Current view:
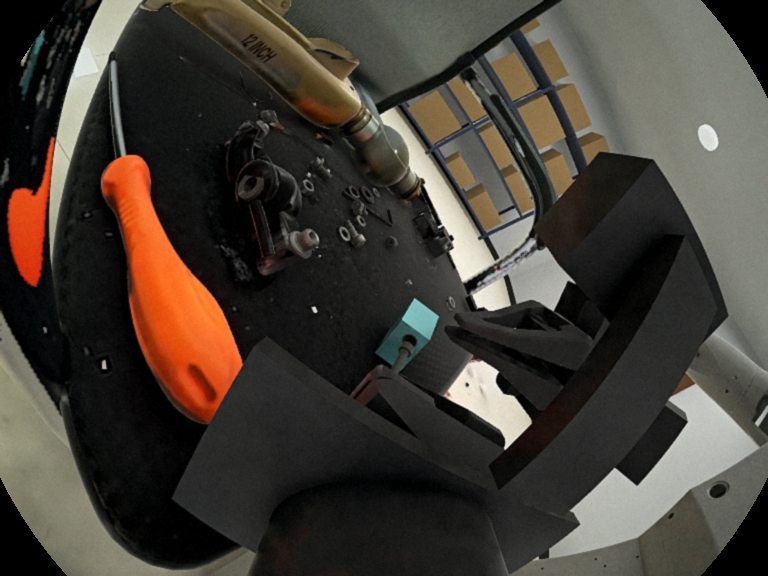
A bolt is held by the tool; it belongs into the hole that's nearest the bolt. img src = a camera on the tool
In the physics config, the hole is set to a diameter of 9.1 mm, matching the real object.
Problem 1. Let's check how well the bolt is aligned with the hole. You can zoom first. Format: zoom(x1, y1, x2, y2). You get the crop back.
zoom(350, 310, 450, 410)
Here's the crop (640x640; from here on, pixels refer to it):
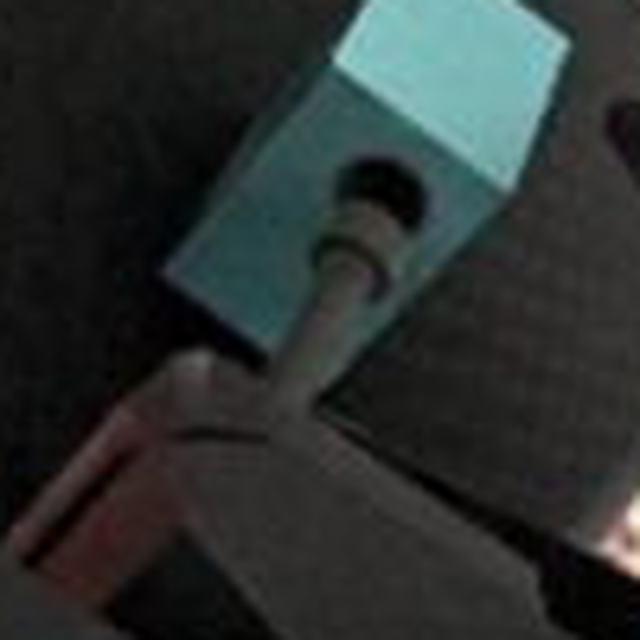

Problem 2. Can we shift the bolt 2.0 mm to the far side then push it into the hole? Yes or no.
No. Swing the bolt's back end 12 deg to the near side, pivoting on its leading end. Then make that move, and guide it straight in.

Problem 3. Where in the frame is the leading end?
(369, 231)

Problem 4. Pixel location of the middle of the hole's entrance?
(380, 199)

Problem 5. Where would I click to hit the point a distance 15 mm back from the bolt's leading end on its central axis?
(307, 346)

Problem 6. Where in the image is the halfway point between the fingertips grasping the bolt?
(226, 461)

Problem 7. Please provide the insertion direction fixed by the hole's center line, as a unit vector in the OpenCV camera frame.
[0.33, -0.37, 0.87]

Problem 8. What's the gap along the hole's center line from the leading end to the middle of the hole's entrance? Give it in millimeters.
8.1 mm

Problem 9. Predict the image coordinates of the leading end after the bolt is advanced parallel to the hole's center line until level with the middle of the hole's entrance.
(392, 185)

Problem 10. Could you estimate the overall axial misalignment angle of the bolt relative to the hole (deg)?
12
